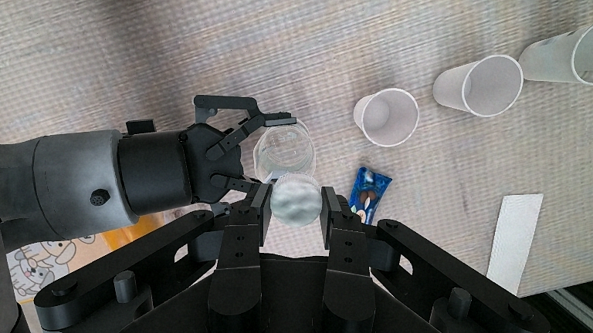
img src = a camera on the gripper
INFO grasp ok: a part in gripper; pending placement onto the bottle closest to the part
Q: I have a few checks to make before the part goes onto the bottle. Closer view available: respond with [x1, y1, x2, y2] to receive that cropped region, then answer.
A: [230, 130, 360, 260]
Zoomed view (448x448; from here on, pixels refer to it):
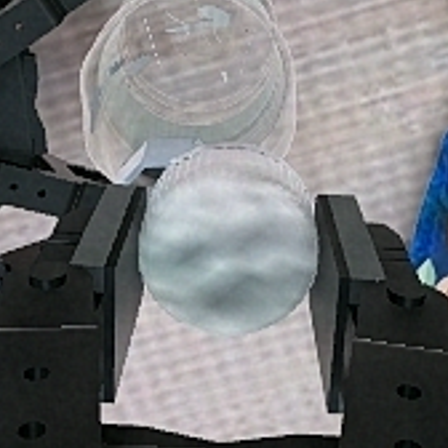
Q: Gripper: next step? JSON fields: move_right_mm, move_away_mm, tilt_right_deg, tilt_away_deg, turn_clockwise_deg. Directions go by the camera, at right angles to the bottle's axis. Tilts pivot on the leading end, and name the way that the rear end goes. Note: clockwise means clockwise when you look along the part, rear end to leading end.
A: {"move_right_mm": -11.2, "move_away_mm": 2.7, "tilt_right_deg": 1, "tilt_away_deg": -1, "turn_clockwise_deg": 0}
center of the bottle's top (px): (172, 217)
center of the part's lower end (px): (230, 219)
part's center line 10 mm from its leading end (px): (228, 241)
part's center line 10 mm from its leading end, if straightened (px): (230, 241)
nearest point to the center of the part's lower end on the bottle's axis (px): (170, 229)
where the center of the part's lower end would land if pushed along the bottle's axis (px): (229, 208)
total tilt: 1.6°
